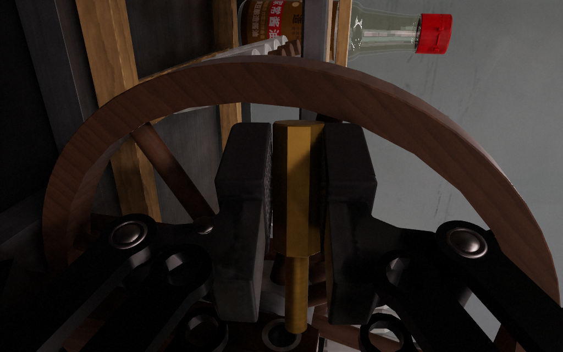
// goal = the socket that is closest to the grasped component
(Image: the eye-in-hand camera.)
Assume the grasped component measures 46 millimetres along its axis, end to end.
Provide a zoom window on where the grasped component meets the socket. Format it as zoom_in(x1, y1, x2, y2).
zoom_in(200, 172, 380, 352)
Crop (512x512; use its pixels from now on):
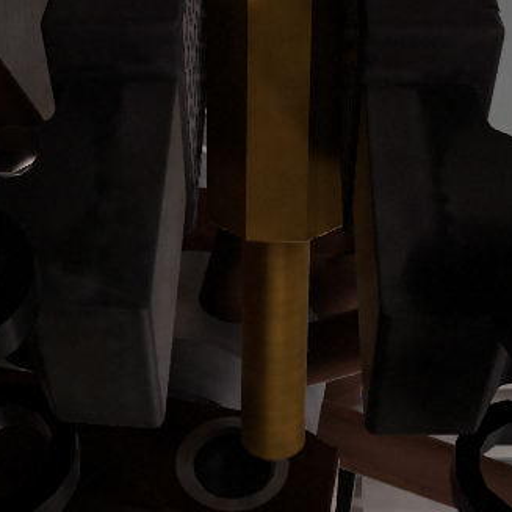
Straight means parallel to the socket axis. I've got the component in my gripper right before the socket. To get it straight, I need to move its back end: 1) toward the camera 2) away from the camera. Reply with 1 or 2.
1
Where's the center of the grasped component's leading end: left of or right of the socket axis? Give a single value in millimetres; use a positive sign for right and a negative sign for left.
3.2
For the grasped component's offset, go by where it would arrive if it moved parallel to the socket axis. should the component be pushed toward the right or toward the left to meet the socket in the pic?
toward the left
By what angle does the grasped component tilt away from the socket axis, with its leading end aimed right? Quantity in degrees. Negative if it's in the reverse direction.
-1
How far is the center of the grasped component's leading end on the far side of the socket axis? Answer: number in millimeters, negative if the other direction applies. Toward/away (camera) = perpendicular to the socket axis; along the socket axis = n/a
-0.3
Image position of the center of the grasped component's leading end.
[272, 448]
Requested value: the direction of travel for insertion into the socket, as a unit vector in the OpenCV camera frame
[0.02, 0.90, 0.44]
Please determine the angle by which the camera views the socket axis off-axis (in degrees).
41
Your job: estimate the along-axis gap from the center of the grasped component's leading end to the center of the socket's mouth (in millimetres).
1.9
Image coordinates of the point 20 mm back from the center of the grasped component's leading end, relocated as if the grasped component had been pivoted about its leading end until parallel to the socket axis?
[271, 243]
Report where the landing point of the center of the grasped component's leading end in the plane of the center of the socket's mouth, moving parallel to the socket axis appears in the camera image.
[272, 465]
